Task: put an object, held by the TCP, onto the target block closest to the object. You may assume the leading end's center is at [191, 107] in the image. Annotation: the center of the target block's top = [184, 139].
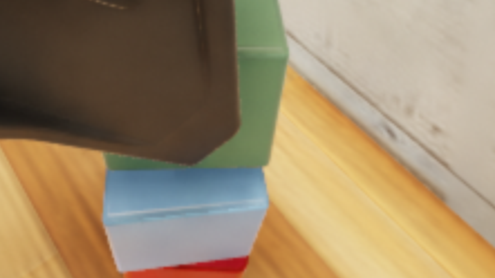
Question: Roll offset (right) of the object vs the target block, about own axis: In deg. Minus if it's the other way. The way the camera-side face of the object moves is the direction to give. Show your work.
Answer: Across its leading end, its midline runs from [118, 108] to [262, 106]
Matched to the target block, that would run from [117, 113] to [261, 101]
So it's rolled about 5° left
Final answer: -5

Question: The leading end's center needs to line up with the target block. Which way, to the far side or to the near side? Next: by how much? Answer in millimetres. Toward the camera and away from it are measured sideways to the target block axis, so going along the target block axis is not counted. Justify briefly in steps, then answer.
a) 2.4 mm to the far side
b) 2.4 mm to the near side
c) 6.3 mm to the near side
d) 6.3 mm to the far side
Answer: Leading end at [191, 107], target block at [184, 139]
Gap along the axis ≈ 1.9 mm
Pushed straight on, it lands at [191, 112]
Its miss has a component of 26.8 px to the far side
Scale that way ≈ 4.28 px/mm
Offset = 26.8 / 4.28 = 6.3 mm
Final answer: c

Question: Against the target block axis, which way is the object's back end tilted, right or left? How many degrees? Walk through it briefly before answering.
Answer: Leading end at [191, 107]
10 mm back along its center line: [190, 73]
If it were straight, that would be at [193, 76]
The difference has a component of 3.4 px left
At about 5.41 px/mm, that's 3.4 / 5.41 = 0.6 mm
Its back end leans asin(0.6 / 10) = 3° that way, so its leading end points right
Final answer: Left, 3°
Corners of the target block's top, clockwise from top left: [111, 83], [246, 78], [271, 206], [99, 223]
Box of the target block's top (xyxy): [99, 78, 271, 223]
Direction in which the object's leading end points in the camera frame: [-0.06, 0.74, 0.67]
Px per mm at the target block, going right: 5.2
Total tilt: 6°
